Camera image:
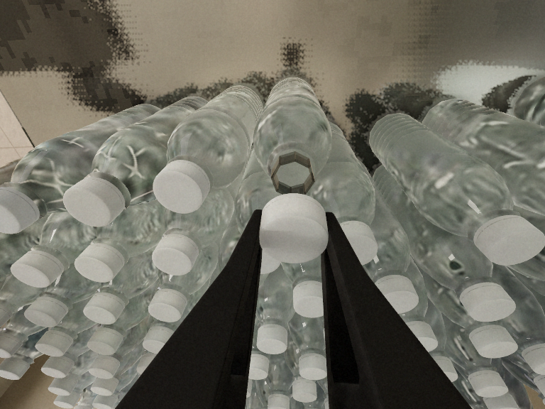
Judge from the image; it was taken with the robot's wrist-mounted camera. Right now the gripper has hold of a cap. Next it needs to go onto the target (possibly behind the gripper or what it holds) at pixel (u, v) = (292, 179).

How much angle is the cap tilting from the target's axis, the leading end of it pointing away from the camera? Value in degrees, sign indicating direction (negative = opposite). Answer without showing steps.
-4.7
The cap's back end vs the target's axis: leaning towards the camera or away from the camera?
Away
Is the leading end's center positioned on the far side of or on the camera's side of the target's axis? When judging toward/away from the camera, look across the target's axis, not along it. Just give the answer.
Far side
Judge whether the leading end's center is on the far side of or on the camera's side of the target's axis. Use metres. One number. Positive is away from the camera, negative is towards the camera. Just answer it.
0.0053
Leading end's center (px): (293, 218)
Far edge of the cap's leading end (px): (293, 240)
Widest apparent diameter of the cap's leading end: 64 px
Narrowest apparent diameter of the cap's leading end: 48 px
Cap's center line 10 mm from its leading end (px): (293, 234)
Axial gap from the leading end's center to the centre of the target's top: 0.0271 m
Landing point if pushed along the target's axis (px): (292, 188)
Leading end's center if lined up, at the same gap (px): (293, 208)
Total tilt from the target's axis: 4.7°
